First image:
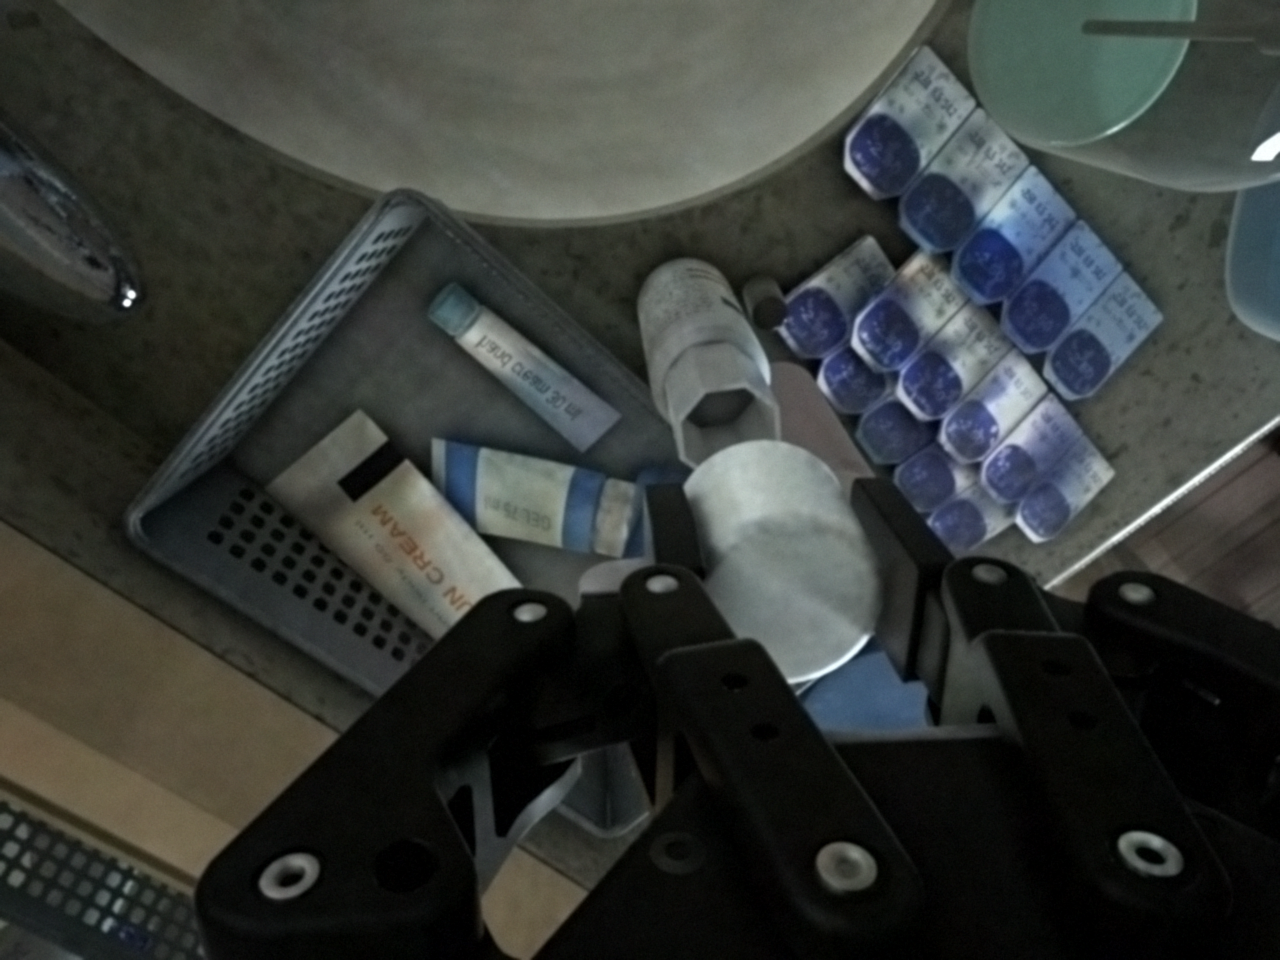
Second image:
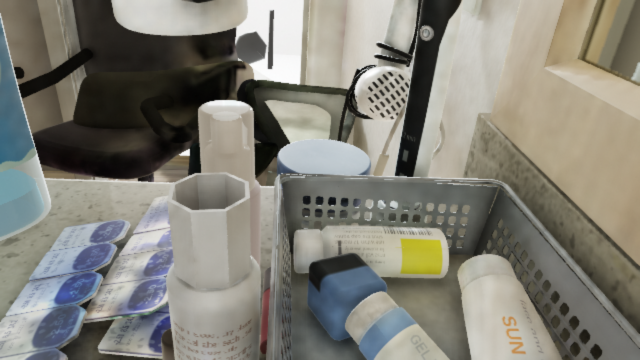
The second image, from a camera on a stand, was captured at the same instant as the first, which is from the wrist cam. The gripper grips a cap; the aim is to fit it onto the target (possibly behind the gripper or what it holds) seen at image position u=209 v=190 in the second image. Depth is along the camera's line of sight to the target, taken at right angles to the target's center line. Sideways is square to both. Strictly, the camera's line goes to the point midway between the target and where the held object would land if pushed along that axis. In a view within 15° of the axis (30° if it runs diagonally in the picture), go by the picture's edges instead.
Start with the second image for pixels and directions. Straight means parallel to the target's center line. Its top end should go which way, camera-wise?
Away from the camera.

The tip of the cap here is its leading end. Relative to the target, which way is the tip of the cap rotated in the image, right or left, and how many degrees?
Right, 3 degrees

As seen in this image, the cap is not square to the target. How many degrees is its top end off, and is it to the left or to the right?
3 degrees, to the left

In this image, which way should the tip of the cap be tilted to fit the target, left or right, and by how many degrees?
Left, 3 degrees

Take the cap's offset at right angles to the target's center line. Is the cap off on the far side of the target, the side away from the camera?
No

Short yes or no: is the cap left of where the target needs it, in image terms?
Yes

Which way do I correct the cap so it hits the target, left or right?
right

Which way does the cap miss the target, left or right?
left
